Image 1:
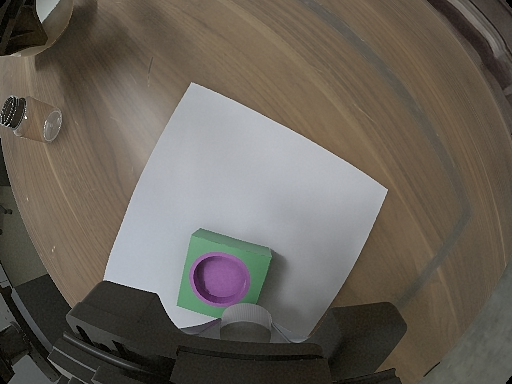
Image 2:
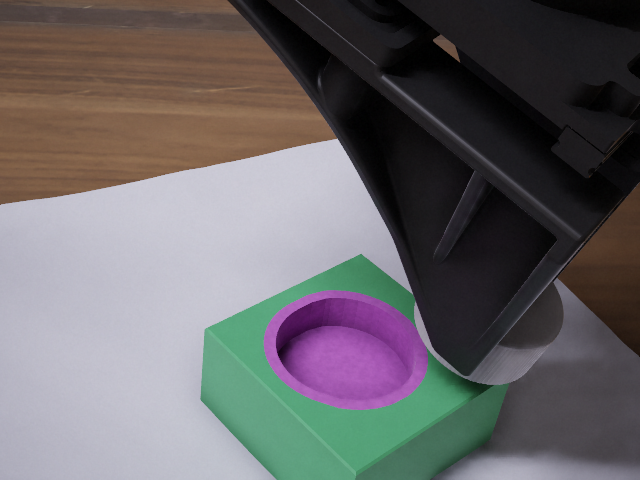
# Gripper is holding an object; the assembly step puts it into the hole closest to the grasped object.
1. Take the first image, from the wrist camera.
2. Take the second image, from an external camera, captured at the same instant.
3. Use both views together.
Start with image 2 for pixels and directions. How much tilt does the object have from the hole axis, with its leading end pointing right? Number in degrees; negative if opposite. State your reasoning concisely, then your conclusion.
Leading end at (477, 329)
10 mm back along its center line: (492, 308)
If it were straight, that would be at (484, 302)
The difference has a component of 8.6 px right
At about 3.69 px/mm, that's 8.6 / 3.69 = 2.3 mm
Its tail end leans asin(2.3 / 10) = 13° that way, so its leading end points left
=> -13

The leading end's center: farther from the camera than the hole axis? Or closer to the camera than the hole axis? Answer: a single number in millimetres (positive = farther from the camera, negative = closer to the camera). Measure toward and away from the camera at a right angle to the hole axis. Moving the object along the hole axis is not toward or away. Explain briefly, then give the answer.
Image 2: leading end at (477, 329), hole at (346, 346)
Image 1: leading end at (247, 319), hole at (219, 280)
Let g be the gap along the axis, d the offset away from image 2's camera, and s the offset to the right in image 2
s ≈ 34.4 mm
In image 2 it looks 11.6 mm out along the axis: 0.72 g + 0.69 d - 0.06 s = 11.6
In image 1 it looks 22.5 mm out along the axis: 0.42 g - 0.57 d + 0.71 s = 22.5
Solving: g = 9.2 mm, d = 10.2 mm
=> 10.2

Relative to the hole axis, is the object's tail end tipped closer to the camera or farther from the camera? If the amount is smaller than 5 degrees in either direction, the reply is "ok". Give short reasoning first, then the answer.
Leading end at (477, 329)
10 mm back along its center line: (492, 308)
If it were straight, that would be at (484, 302)
The difference has a component of 3.0 px closer to the camera
At about 2.33 px/mm, that's 3.0 / 2.33 = 1.3 mm
Its tail end leans asin(1.3 / 10) = 7° that way, so its leading end points farther from the camera
=> closer
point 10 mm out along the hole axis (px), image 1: (217, 286)
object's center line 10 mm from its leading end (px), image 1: (247, 329)
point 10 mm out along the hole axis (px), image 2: (351, 320)
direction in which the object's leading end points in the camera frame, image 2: [-0.31, 0.62, 0.72]
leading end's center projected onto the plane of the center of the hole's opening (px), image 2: (470, 352)
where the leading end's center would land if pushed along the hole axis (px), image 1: (247, 313)
